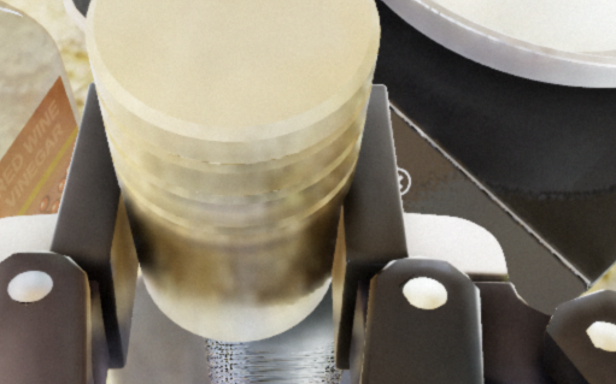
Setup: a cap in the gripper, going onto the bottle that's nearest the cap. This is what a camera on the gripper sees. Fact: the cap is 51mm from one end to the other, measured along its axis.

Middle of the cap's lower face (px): (237, 252)
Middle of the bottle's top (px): (283, 264)
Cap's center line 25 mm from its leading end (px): (236, 159)
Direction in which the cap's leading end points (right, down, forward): [-0.02, 0.50, 0.86]
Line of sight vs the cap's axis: 29 degrees
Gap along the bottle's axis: 4.1 mm
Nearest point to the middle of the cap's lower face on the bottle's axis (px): (284, 254)
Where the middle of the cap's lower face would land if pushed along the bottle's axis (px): (238, 262)
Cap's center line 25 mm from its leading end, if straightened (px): (235, 175)
